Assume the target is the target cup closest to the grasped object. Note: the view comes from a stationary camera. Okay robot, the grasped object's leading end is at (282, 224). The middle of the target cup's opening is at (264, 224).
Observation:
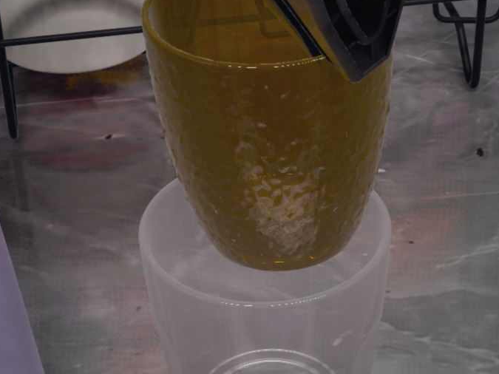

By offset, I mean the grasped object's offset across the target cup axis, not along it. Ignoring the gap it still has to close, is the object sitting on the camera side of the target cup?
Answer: Yes
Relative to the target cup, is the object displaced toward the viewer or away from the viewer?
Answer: Toward the viewer
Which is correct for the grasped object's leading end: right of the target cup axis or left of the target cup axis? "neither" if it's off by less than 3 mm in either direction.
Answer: Right
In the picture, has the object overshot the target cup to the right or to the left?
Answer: It has overshot to the right.
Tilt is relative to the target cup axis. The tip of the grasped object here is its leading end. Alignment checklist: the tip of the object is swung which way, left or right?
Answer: right
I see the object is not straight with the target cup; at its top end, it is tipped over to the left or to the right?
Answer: It is tipped to the left.
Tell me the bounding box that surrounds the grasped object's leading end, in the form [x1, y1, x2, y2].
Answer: [206, 180, 357, 273]
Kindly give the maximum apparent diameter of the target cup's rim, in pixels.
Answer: 237 px
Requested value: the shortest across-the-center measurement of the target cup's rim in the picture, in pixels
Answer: 142 px
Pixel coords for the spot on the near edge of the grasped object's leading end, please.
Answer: (284, 273)
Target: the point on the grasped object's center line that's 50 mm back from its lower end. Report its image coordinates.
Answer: (273, 92)
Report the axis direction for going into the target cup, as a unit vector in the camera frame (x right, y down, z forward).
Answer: [0.03, 0.82, 0.57]
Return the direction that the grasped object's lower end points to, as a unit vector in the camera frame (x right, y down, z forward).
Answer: [0.06, 0.82, 0.57]
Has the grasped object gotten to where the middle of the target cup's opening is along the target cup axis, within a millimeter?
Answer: No
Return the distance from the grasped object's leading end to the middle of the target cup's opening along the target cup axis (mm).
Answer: 9.3 mm
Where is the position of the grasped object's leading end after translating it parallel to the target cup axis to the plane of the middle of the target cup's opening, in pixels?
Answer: (282, 247)
